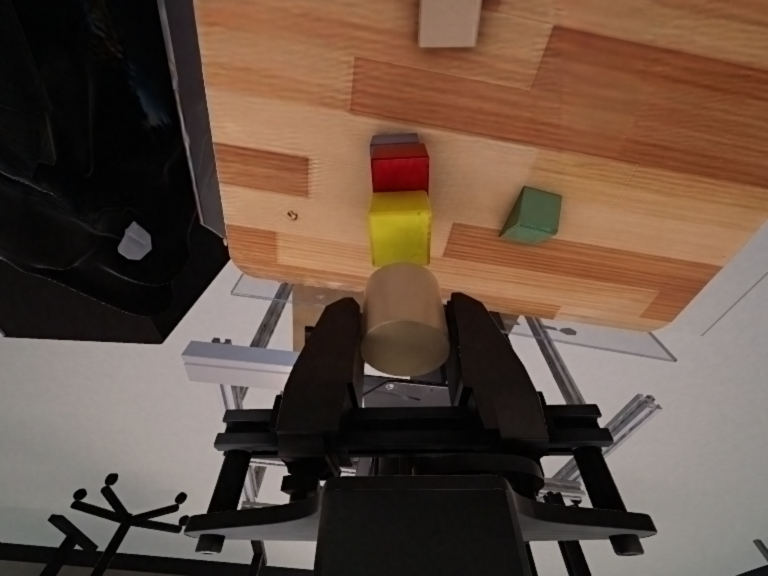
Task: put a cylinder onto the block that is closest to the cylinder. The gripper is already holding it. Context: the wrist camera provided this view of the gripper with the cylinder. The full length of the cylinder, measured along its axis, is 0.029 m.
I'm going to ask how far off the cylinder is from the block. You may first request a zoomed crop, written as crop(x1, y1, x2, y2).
crop(270, 190, 510, 430)
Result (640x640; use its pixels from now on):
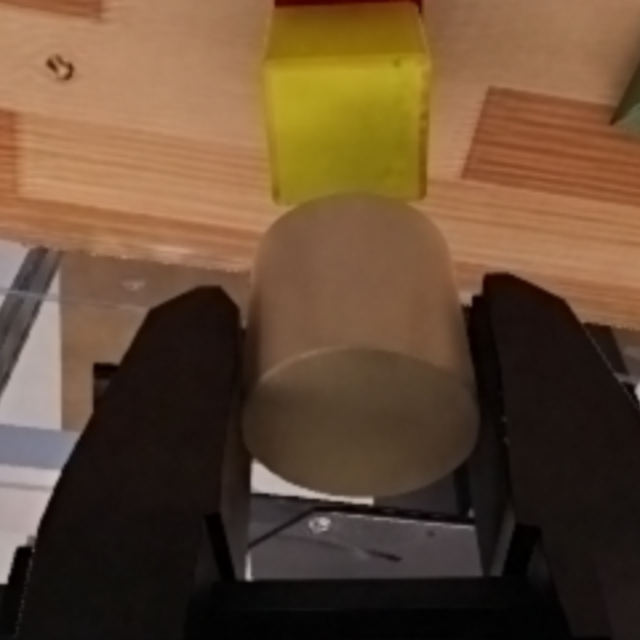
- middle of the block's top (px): (346, 138)
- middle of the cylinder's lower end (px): (351, 271)
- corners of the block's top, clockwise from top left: (258, 65), (429, 57), (425, 204), (273, 209)
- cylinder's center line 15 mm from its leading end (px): (355, 346)
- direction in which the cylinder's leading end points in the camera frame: [0.01, -0.65, 0.76]
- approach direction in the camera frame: [0.03, -0.59, 0.81]
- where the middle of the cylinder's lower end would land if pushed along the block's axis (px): (349, 150)
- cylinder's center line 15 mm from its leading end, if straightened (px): (352, 339)
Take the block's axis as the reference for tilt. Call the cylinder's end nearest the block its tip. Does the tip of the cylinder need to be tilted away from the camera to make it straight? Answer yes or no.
yes
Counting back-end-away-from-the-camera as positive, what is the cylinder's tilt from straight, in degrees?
4 degrees
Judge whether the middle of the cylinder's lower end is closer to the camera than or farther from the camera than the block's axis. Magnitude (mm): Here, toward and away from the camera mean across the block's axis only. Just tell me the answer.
2.5 mm farther
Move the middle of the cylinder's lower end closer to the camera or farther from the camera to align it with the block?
closer
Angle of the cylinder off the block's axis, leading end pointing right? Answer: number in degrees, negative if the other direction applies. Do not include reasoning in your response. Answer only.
-1
